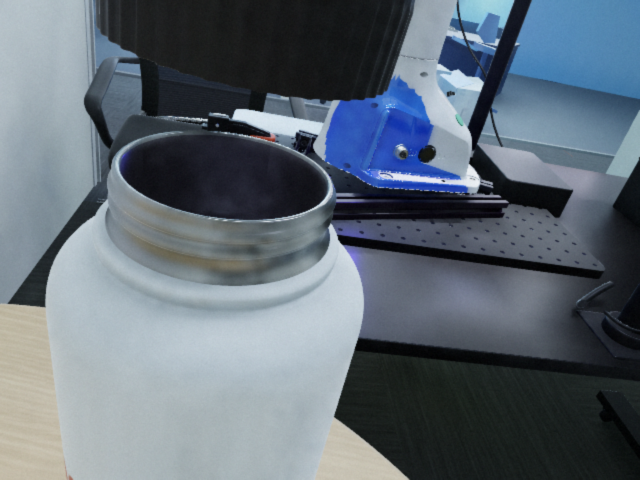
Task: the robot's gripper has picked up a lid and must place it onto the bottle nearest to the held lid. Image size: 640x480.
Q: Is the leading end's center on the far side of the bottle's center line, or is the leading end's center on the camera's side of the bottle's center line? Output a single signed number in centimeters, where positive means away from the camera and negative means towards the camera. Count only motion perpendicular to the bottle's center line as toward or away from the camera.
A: +0.33

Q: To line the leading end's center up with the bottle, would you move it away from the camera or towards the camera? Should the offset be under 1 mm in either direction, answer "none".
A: towards

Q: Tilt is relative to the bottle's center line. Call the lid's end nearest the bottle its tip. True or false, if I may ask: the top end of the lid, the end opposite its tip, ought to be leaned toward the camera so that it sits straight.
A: False
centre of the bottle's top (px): (229, 168)
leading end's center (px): (251, 50)
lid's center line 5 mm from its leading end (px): (255, 28)
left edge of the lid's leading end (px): (101, 17)
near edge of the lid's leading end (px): (248, 91)
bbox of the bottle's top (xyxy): [111, 129, 333, 223]
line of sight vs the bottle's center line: 67°
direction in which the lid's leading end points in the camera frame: [-0.23, 0.83, 0.51]

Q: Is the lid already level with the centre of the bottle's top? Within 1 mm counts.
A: no
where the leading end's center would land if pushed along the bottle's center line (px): (238, 164)
